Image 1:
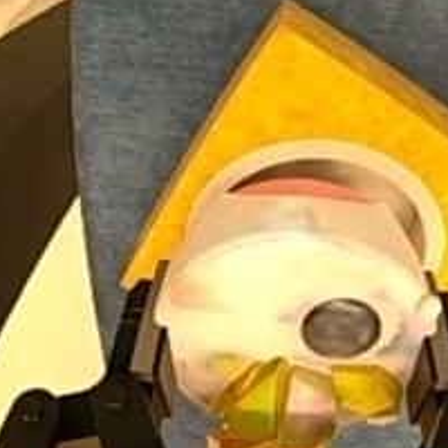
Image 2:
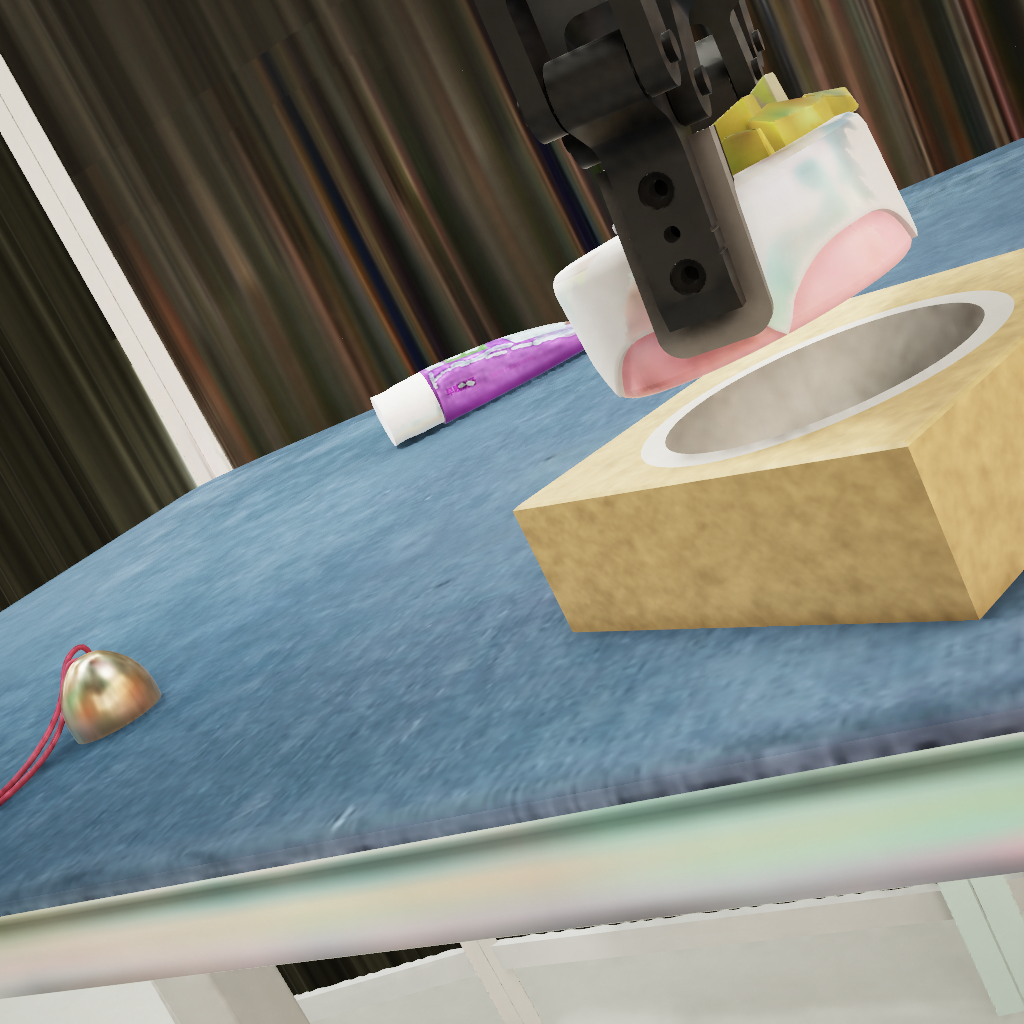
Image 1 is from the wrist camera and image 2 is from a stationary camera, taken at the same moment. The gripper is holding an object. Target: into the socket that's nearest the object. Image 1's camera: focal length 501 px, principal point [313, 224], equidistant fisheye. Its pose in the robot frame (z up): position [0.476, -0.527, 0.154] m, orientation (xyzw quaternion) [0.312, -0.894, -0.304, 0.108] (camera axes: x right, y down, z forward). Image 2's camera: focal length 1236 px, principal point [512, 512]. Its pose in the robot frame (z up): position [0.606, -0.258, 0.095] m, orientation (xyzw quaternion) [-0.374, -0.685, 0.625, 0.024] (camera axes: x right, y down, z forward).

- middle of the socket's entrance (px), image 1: [315, 256]
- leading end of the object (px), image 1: [294, 279]
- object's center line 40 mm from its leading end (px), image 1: [295, 391]
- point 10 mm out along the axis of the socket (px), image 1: [315, 277]
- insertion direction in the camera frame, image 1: [0.00, -0.61, 0.79]
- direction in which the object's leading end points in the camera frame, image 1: [-0.03, -0.55, 0.83]
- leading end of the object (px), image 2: [762, 322]
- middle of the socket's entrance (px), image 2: [817, 376]
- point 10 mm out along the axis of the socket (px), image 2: [799, 334]
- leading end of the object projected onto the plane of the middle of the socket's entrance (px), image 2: [792, 393]
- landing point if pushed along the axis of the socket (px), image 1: [296, 242]
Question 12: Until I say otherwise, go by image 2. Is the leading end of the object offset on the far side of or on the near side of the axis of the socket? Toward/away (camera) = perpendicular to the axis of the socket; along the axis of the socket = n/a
near side
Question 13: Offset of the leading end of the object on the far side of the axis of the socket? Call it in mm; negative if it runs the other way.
-5
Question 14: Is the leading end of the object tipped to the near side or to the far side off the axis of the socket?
near side
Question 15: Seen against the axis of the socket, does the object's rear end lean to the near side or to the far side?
far side
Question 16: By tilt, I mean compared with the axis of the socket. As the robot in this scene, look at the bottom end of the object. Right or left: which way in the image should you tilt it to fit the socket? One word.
left
